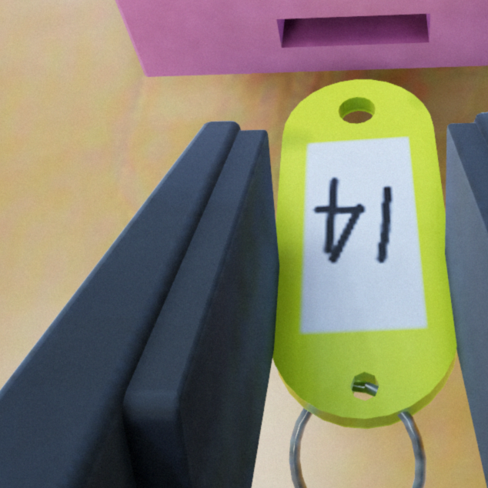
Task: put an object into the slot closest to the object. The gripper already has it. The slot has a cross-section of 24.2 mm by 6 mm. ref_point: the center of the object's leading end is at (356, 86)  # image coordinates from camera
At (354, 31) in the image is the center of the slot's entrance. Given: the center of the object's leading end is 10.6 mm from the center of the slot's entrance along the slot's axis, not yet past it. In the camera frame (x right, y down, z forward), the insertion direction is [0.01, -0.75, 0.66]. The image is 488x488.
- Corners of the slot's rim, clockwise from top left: (276, 19), (430, 13), (429, 42), (281, 47)
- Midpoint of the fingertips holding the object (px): (360, 214)
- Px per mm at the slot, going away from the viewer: 4.8
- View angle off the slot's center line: 41 degrees
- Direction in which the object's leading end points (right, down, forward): [-0.01, -0.73, 0.69]
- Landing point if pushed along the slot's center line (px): (356, 40)
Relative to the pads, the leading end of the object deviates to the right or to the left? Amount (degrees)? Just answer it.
0 degrees
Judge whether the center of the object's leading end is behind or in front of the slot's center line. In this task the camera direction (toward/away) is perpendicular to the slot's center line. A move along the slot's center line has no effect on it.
Behind
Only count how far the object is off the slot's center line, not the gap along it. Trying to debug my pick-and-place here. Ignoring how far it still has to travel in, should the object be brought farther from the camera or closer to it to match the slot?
Closer
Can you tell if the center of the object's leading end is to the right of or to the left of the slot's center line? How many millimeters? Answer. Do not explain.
0.5 mm right
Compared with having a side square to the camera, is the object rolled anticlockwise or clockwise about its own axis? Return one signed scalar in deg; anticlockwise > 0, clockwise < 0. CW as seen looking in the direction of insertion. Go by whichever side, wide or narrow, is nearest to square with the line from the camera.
3
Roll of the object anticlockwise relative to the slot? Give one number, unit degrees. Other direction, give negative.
2
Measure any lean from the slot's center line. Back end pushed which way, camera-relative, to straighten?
Away from the camera.
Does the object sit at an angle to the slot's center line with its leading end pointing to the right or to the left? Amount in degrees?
1 degree left
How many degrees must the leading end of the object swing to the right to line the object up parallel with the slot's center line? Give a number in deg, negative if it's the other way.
1
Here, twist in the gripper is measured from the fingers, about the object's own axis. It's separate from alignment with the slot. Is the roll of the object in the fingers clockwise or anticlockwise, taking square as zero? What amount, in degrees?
3 degrees anticlockwise
